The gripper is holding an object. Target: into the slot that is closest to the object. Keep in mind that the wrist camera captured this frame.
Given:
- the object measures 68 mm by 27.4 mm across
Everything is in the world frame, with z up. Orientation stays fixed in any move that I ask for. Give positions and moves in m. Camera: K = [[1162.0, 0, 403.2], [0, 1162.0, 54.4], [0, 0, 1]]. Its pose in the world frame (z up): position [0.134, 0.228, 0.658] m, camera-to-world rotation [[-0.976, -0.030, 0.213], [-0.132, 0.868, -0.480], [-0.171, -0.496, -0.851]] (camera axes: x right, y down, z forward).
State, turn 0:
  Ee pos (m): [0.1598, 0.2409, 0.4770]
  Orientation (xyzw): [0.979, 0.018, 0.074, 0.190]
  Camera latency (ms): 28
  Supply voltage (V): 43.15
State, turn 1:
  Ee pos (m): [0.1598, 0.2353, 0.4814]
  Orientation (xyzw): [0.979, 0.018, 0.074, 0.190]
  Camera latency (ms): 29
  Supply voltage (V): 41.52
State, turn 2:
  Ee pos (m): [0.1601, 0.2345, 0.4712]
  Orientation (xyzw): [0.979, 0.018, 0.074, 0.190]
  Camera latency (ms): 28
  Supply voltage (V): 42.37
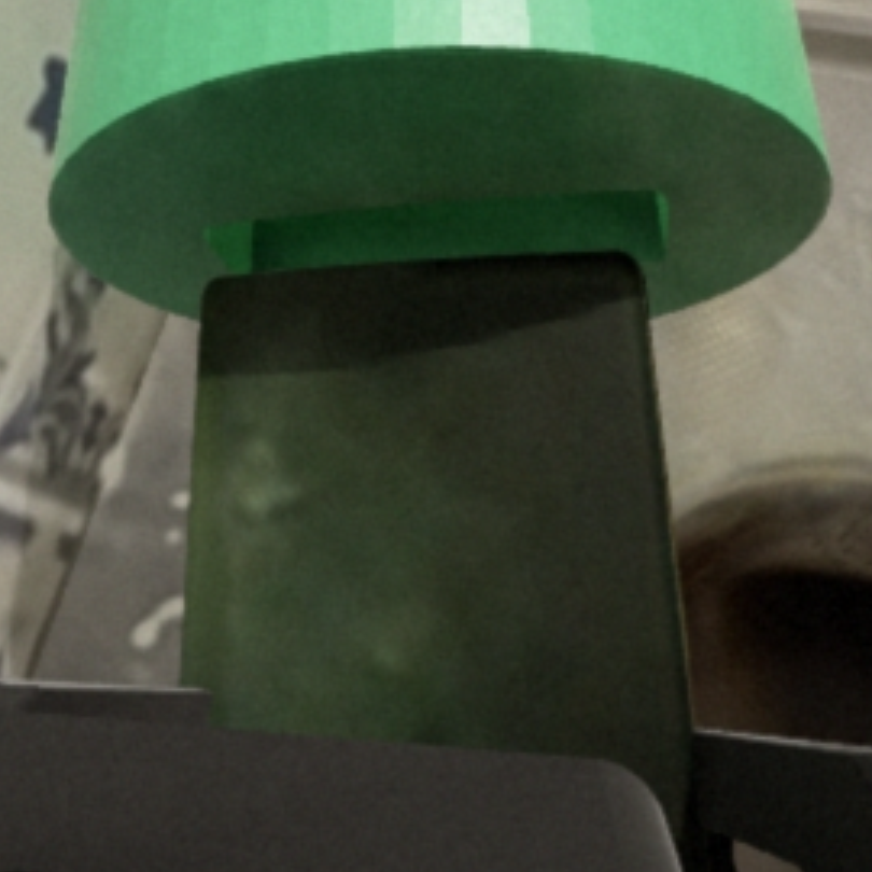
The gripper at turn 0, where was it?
[0.1598, 0.2409, 0.4770]
